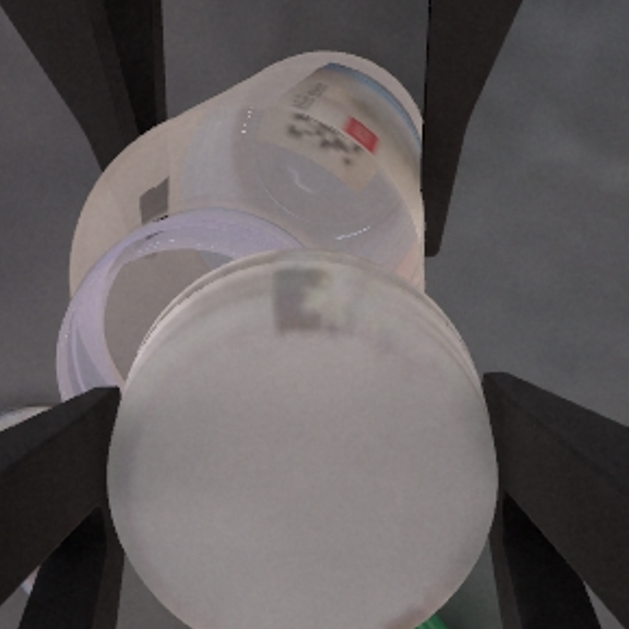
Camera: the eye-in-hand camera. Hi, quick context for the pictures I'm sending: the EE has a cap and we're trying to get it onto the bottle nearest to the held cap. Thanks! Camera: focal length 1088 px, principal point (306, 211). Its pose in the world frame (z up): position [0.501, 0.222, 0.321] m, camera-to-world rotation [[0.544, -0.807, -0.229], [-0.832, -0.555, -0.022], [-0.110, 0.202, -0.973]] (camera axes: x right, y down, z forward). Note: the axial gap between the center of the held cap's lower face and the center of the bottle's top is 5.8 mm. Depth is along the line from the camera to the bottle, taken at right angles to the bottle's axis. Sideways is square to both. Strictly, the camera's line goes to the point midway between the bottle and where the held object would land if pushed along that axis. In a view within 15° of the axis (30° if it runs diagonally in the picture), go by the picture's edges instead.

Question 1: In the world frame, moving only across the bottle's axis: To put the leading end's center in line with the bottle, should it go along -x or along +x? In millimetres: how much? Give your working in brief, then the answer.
Move right ≈ -14.7 mm, along [0.17, -0.99, 0.00]
Move farther from the camera ≈ 3.5 mm, along [-0.99, -0.17, 0.00]
x: -14.7 × 0.17 + 3.5 × -0.99 = -6.0 mm
=> -x, 6.0 mm
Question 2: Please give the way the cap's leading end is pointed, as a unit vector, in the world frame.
[-0.06, 0.08, -0.99]
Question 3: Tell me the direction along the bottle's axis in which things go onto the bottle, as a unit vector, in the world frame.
[0.00, 0.00, -1.00]
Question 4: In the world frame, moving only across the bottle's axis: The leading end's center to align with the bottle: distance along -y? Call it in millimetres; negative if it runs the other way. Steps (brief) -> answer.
Move right ≈ -14.7 mm, along [0.17, -0.99, 0.00]
Move farther from the camera ≈ 3.5 mm, along [-0.99, -0.17, 0.00]
y: -14.7 × -0.99 + 3.5 × -0.17 = 14.0 mm
=> -14.0
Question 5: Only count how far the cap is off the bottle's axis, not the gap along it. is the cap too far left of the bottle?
no
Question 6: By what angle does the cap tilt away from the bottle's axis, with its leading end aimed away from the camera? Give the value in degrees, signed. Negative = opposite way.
+3
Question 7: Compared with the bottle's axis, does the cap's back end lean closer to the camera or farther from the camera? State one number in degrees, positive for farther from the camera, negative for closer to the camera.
-3
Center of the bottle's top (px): (190, 374)
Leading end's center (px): (303, 417)
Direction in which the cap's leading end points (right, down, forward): [0.01, -0.20, 0.98]
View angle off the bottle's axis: 24°
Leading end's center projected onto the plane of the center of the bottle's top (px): (309, 399)
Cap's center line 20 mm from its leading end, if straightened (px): (281, 494)
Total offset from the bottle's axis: 15.1 mm
